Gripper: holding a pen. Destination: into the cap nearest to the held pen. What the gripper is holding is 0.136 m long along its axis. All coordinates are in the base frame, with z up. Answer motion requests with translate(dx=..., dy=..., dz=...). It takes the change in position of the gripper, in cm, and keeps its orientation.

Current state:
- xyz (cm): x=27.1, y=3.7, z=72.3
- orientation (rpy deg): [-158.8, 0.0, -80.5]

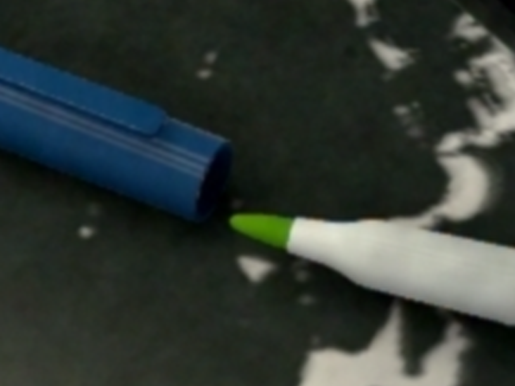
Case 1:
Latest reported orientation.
[-158.8, 0.0, -80.5]
